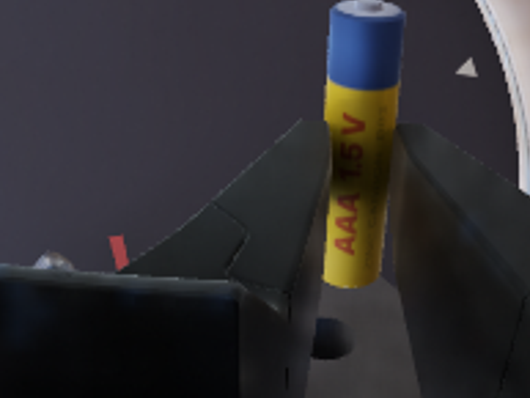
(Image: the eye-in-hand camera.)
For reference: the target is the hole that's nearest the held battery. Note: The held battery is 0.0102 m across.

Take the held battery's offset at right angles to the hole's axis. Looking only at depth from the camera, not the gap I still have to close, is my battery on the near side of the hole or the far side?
It's on the far side.
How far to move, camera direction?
3 mm toward the camera.
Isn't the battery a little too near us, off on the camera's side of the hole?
No
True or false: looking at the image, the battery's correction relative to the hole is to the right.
False
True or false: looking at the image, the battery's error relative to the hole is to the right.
True
